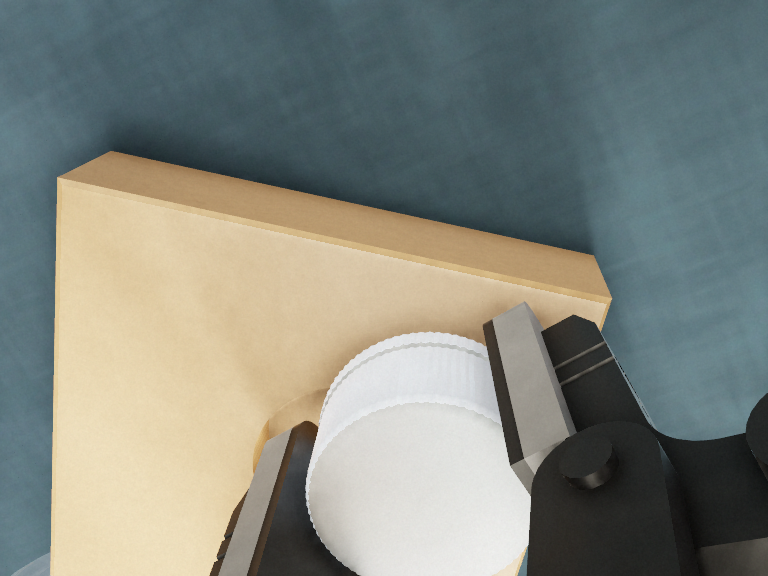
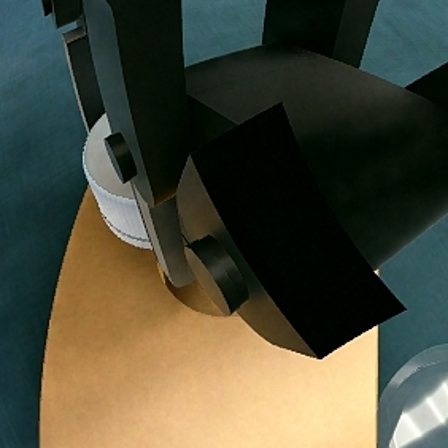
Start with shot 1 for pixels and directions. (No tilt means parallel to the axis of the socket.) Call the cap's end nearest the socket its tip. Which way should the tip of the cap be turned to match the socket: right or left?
Right
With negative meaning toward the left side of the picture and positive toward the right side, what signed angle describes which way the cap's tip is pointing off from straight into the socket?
-4.1°
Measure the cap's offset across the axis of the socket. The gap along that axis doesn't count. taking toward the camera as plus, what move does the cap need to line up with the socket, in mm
-15.9 mm
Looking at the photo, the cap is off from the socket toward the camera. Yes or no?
Yes
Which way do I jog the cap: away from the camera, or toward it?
away
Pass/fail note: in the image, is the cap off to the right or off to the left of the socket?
Off to the right
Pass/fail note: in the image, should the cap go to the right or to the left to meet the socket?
To the left
